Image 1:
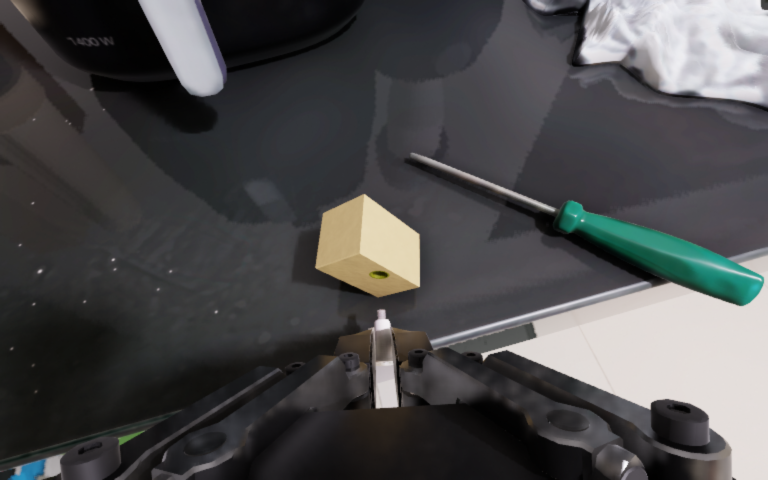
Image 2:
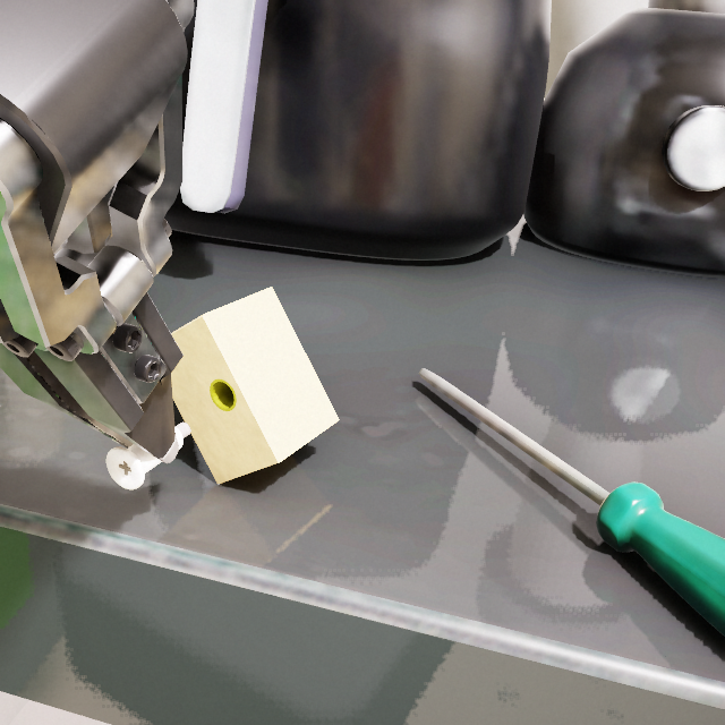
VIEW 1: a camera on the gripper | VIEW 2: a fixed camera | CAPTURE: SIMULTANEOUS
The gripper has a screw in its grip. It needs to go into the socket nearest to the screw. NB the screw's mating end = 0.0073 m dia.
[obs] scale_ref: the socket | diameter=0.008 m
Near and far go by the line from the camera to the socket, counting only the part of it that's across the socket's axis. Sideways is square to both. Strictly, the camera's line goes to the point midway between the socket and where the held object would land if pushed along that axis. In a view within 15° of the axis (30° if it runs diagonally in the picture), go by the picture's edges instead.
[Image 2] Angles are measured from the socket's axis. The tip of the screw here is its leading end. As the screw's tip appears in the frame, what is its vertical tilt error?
Tip tilted up
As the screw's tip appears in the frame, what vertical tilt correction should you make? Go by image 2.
Tip tilted down
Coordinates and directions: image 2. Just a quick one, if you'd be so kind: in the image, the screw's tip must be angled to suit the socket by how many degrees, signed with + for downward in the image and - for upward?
+3°
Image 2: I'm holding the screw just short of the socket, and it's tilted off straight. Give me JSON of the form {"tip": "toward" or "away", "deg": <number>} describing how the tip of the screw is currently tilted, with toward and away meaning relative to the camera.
{"tip": "away", "deg": 4}
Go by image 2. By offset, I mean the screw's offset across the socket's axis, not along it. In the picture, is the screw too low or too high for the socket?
It's too low in the picture.
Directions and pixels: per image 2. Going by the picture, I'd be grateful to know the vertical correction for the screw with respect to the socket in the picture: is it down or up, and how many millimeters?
Up, 2.9 mm
